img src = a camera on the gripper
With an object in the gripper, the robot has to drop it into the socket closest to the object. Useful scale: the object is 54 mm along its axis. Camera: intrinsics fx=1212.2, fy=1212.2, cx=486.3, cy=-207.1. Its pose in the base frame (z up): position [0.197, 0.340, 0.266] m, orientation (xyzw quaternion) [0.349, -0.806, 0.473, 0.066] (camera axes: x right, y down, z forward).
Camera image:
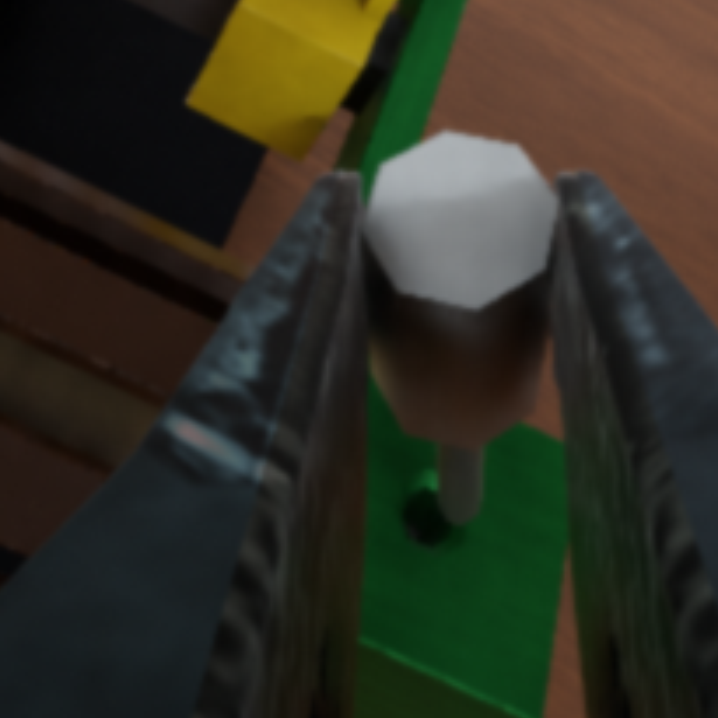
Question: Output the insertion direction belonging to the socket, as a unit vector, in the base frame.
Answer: [0.00, 0.00, -1.00]
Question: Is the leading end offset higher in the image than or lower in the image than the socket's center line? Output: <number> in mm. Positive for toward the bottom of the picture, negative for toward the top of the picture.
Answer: +2.1
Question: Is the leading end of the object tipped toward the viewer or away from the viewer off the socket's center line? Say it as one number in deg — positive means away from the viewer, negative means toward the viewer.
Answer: +19
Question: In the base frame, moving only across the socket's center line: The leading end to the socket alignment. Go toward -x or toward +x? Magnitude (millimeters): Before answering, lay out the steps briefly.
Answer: Move toward the bottom of the picture ≈ -2.1 mm, along [-0.98, 0.20, 0.00]
Move away from the viewer ≈ 1.9 mm, along [-0.20, -0.98, 0.00]
x: -2.1 × -0.98 + 1.9 × -0.2 = 1.7 mm
Final answer: 1.7 mm +x
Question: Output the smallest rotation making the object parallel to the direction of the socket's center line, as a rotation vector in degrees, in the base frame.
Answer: [15, -20, 0]
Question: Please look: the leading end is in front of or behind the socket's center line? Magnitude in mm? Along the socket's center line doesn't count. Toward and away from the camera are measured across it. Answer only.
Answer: 1.9 mm in front
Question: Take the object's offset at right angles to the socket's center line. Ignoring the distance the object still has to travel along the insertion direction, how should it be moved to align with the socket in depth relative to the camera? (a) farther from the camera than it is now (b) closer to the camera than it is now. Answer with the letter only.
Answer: a
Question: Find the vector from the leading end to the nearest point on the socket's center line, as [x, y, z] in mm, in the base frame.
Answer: [1.7, -2.3, 0.0]
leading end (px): (460, 516)
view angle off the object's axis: 21°
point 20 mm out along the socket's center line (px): (517, 430)
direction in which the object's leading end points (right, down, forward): [-0.01, 0.78, 0.62]
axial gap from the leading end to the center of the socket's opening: 6.6 mm
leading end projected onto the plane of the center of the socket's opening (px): (433, 541)
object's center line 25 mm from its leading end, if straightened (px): (578, 407)
